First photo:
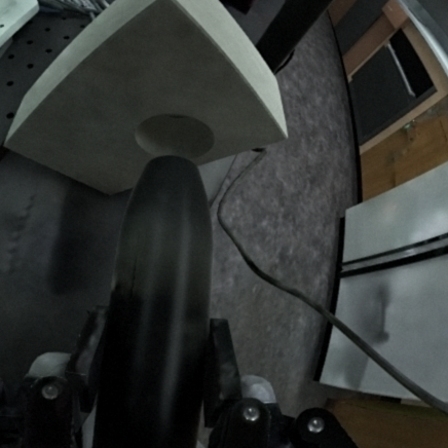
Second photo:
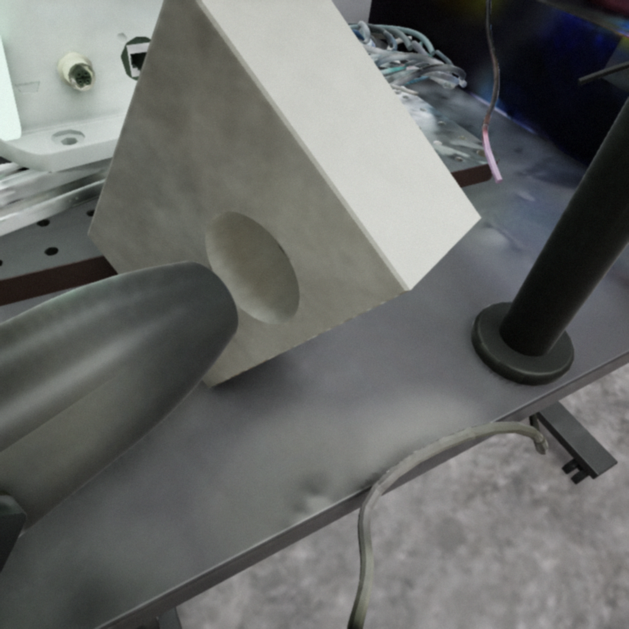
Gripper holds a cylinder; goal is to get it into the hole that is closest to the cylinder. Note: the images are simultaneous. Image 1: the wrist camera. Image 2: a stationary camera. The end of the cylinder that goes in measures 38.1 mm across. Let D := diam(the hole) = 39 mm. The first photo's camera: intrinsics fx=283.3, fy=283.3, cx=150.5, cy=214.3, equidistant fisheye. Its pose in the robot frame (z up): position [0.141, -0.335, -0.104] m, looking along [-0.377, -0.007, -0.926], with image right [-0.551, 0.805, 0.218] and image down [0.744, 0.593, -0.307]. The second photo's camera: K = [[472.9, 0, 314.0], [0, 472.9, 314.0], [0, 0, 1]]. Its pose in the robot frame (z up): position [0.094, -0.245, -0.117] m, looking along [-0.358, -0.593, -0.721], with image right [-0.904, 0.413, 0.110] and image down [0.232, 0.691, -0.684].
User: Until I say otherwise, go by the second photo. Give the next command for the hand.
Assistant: Tilt the cylinder's tail end 3 degrees to the far side, pivoting on its leading end. Then push it straight in.

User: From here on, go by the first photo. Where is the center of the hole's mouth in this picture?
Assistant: (174, 139)

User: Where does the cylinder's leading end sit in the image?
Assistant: (171, 168)

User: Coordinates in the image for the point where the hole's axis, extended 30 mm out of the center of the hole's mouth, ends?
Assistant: (169, 195)

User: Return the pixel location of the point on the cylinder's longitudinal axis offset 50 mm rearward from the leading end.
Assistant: (162, 277)

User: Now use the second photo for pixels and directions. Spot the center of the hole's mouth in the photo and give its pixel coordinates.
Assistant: (250, 271)

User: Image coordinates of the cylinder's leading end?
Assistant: (209, 298)

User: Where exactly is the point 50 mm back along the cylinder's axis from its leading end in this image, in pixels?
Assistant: (41, 406)

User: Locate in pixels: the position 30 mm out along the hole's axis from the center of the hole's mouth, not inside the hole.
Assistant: (173, 324)

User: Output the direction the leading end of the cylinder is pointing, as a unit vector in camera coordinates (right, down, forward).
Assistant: [0.60, -0.49, 0.63]

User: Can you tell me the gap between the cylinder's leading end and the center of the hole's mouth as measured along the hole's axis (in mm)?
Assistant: 16.6 mm

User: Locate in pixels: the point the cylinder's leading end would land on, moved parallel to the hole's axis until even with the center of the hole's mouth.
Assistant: (249, 271)

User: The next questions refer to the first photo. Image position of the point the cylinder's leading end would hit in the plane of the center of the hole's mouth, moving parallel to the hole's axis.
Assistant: (174, 139)
